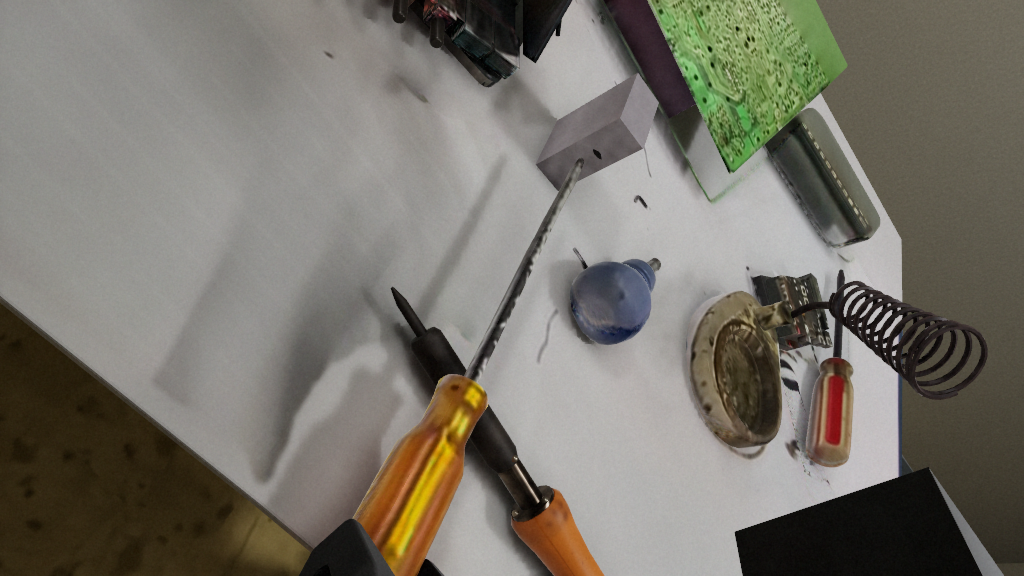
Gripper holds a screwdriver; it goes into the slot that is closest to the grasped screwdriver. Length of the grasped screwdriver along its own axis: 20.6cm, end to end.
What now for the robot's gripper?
Tilt the screwdriver's back end 3 degrees right and 2 degrees to the near side, pivoting on its leading end. Move the screwdriver 0.55 cm right and 0.26 cm to the far side. Then push it straight in.
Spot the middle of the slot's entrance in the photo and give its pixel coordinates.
[597, 154]
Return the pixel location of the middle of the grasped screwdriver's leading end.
[582, 159]
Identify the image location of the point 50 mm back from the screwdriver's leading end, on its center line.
[543, 233]
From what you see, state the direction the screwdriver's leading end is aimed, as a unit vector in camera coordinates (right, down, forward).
[0.37, -0.70, 0.61]
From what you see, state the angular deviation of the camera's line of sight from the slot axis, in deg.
36 degrees
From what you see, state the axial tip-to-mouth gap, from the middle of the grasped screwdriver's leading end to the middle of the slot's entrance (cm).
1.11 cm
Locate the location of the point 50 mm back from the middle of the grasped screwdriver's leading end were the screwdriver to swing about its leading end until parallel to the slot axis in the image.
[550, 232]
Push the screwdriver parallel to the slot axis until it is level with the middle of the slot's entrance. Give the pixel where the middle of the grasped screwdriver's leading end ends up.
[588, 144]
